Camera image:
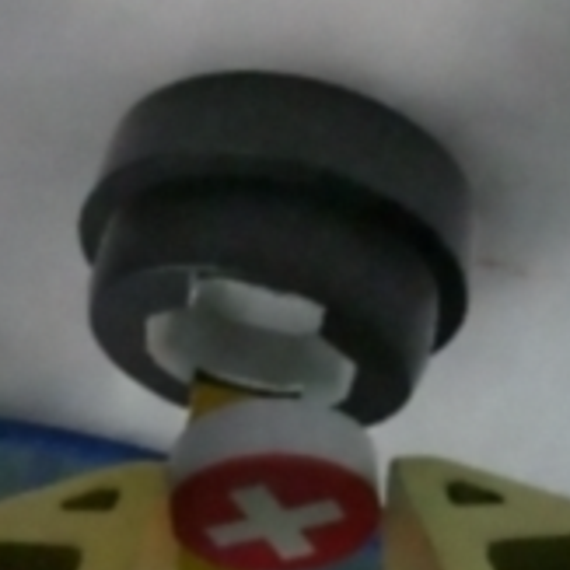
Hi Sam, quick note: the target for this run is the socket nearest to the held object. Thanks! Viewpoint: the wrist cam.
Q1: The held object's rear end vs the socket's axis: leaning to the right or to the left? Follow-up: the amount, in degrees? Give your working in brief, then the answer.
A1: Leading end at [273, 461]
10 mm back along its center line: [274, 540]
If it were straight, that would be at [252, 548]
The difference has a component of 18.4 px to the right
At about 9.88 px/mm, that's 18.4 / 9.88 = 1.9 mm
Its rear end leans asin(1.9 / 10) = 11° that way, so its leading end points to the left
Answer: 11° right

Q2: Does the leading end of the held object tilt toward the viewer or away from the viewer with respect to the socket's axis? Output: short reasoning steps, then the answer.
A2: If it were straight, the held object would be seen about 69° from end-on
It's seen about 54° from end-on
Its rear end leans 69 - 54 = 15° toward the viewer, so its leading end points away from the viewer
Answer: away

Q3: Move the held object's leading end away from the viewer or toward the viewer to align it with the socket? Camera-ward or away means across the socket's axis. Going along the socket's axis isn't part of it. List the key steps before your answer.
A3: Leading end at [273, 461], socket at [247, 356]
Gap along the axis ≈ 15.7 mm
Pushed straight in, it lands at [302, 336]
Its miss has a component of 32.8 px toward the viewer
Scale that way ≈ 3.96 px/mm
Offset = 32.8 / 3.96 = 8.3 mm
Answer: away
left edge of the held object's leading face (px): [170, 451]
